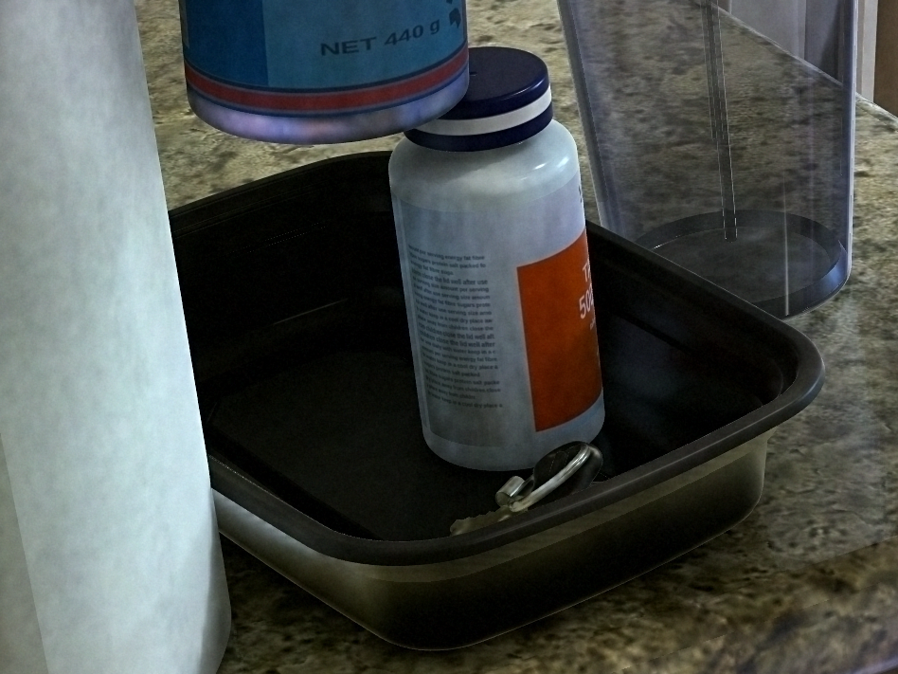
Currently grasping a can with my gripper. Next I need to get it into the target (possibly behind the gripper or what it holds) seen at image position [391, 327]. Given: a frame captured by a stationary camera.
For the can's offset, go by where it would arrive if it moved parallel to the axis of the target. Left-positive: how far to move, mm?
-8 mm
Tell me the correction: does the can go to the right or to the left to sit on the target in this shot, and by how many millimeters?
To the right, 8 millimeters
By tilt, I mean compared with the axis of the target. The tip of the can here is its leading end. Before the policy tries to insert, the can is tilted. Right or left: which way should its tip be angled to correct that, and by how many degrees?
Right, 4 degrees
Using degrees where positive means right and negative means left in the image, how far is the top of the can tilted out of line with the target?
4°
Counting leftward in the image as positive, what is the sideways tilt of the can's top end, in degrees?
-4°
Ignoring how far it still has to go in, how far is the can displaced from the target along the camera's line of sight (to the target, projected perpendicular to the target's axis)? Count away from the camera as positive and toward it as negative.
-4 mm
